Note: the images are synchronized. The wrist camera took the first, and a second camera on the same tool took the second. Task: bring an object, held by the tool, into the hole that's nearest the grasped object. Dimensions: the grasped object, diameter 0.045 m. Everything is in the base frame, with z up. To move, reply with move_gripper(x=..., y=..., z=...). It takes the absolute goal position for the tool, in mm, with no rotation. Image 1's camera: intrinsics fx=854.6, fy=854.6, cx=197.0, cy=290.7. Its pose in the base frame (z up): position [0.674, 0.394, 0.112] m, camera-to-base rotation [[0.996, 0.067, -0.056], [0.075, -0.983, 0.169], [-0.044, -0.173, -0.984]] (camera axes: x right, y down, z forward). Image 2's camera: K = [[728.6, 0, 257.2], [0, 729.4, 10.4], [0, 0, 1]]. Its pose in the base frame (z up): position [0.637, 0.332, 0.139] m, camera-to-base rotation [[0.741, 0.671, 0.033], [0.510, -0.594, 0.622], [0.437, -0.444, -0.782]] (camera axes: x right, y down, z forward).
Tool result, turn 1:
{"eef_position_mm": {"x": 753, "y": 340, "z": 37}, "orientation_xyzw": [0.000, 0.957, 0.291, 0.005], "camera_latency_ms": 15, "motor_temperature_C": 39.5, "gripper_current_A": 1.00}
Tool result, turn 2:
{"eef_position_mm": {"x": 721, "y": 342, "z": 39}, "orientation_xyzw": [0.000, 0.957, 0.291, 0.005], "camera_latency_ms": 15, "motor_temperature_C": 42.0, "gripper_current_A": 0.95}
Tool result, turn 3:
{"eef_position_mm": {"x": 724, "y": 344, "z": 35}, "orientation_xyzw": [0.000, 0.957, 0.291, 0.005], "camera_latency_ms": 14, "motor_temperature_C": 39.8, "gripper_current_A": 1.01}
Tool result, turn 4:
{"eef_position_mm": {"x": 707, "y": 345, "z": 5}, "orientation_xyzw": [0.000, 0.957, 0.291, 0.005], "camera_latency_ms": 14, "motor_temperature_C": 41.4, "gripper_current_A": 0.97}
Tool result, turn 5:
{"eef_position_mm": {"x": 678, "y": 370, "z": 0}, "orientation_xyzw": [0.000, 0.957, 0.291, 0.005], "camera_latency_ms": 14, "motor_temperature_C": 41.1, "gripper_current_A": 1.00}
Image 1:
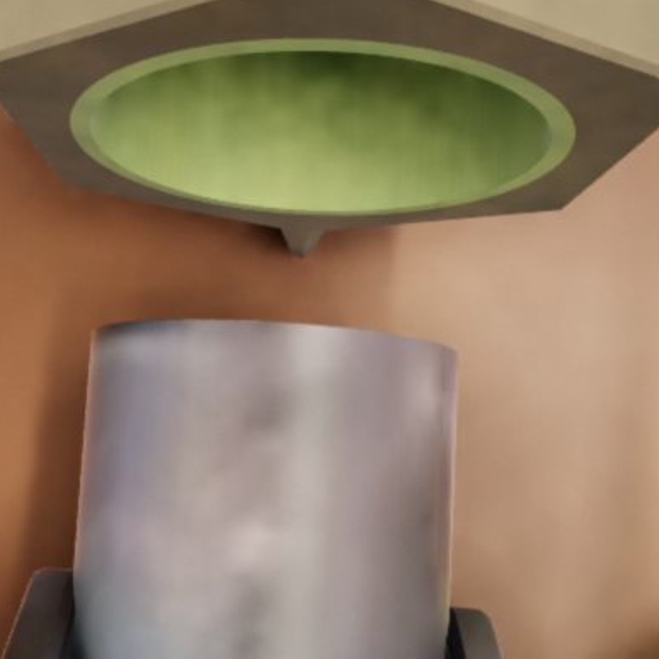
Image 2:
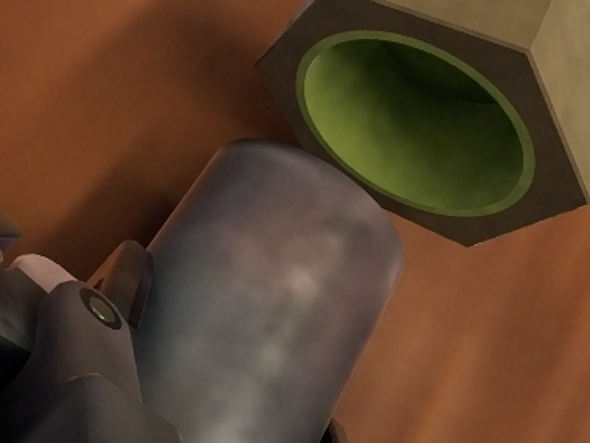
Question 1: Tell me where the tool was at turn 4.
{"x": 707, "y": 345, "z": 5}
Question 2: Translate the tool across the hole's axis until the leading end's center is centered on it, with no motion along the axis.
move_gripper(x=680, y=370, z=21)
